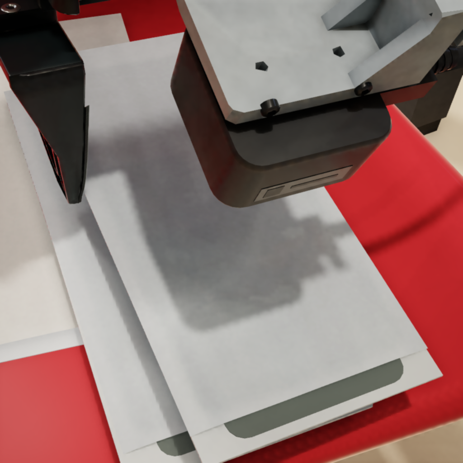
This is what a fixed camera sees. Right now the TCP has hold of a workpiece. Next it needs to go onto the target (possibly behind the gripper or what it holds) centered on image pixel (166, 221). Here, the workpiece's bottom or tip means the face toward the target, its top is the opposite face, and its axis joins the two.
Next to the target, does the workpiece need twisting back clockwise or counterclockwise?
clockwise
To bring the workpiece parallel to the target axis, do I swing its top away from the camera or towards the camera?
Towards
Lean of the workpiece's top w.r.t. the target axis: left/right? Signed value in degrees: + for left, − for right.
-4
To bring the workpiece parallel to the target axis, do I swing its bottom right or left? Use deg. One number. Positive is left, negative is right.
-4
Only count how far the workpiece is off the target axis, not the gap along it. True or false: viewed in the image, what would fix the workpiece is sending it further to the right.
False
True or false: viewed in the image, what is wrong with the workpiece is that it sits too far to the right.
True
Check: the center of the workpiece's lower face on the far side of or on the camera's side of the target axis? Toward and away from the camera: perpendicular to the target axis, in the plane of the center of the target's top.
Camera's side
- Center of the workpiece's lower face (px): [212, 202]
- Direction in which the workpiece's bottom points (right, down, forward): [-0.14, 0.60, 0.79]
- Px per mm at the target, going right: 2.7
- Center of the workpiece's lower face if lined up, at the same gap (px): [166, 192]
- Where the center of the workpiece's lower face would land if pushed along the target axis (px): [210, 231]
